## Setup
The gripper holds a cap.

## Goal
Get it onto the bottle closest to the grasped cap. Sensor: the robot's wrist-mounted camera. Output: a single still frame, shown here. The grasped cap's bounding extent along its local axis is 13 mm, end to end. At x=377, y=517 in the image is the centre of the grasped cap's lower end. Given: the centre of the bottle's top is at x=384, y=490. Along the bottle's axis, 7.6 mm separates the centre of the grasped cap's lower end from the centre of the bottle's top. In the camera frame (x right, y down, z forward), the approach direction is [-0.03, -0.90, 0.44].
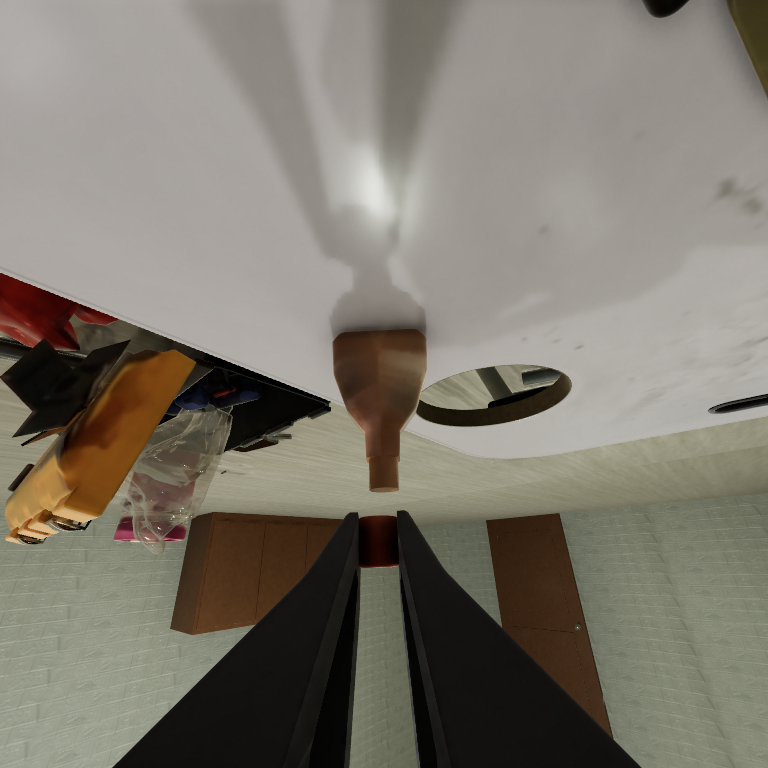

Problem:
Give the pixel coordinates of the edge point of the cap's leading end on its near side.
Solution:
x=377, y=514
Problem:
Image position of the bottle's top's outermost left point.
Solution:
x=369, y=490
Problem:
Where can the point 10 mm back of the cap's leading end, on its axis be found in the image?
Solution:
x=378, y=554
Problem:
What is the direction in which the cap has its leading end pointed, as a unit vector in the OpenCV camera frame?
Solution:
[-0.04, -0.89, 0.45]
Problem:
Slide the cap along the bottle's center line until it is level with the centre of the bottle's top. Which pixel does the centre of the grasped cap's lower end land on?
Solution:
x=377, y=491
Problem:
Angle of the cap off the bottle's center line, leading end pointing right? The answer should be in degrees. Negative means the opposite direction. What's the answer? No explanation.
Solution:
0
